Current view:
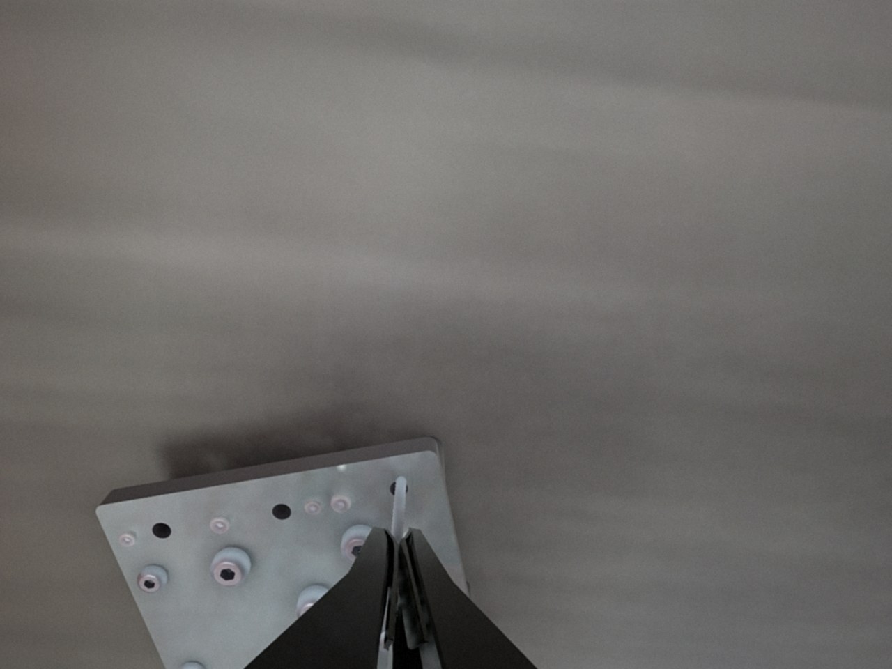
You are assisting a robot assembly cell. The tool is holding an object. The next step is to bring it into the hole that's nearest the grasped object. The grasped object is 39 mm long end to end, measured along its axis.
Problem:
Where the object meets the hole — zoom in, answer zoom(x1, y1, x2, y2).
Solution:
zoom(330, 410, 470, 550)
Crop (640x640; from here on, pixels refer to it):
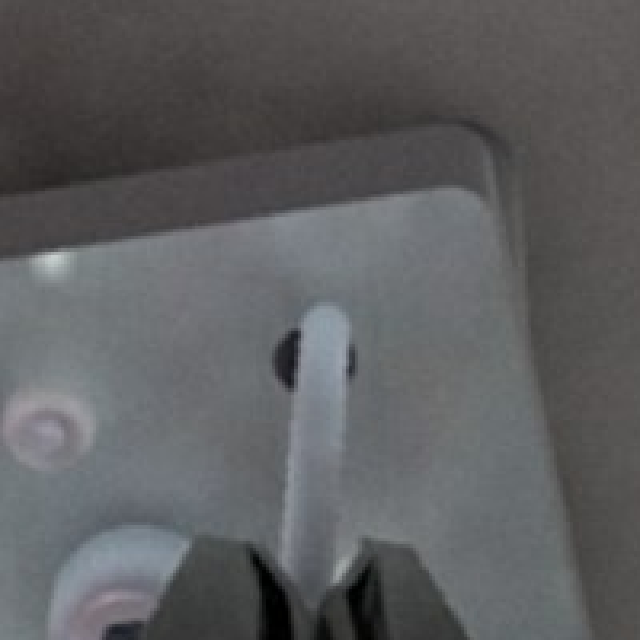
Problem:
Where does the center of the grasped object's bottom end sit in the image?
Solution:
(325, 321)
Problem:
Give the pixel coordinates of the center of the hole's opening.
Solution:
(314, 361)
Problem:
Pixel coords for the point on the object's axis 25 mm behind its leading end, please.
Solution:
(308, 549)
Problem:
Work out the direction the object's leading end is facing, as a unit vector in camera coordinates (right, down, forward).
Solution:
[-0.03, -0.35, 0.94]
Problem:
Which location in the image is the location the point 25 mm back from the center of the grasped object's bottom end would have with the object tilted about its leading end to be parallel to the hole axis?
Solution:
(314, 547)
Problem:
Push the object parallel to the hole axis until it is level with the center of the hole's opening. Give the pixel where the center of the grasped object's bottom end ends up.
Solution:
(326, 303)
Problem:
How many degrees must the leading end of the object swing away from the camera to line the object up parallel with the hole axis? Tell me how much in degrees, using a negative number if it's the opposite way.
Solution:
1
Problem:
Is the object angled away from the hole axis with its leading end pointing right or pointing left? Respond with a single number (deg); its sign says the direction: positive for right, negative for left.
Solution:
1
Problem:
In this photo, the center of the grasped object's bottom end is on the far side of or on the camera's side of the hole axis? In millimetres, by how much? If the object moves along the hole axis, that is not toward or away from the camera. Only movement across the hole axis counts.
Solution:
camera's side, 4.9 mm
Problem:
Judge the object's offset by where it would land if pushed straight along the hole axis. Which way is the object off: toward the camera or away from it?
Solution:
Toward the camera, 4.9 mm.
